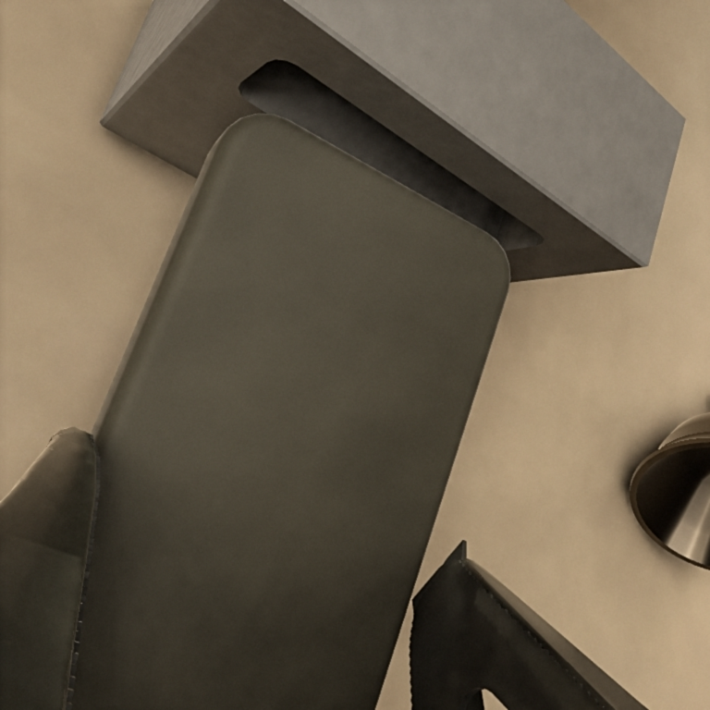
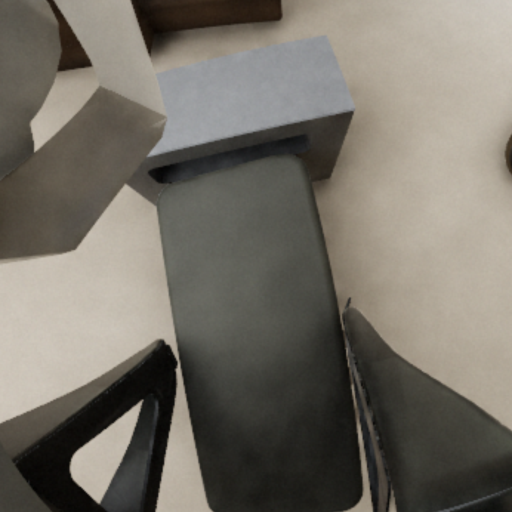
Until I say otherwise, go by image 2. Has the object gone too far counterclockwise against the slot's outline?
Yes
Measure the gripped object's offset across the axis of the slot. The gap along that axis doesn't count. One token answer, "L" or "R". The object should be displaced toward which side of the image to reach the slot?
R
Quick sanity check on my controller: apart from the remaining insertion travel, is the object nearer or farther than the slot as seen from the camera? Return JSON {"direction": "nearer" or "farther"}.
{"direction": "farther"}
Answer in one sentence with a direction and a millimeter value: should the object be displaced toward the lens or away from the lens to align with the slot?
It should be displaced 2.0 mm toward the lens.
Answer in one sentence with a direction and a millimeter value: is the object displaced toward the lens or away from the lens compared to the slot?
It is displaced 2.0 mm away from the lens.
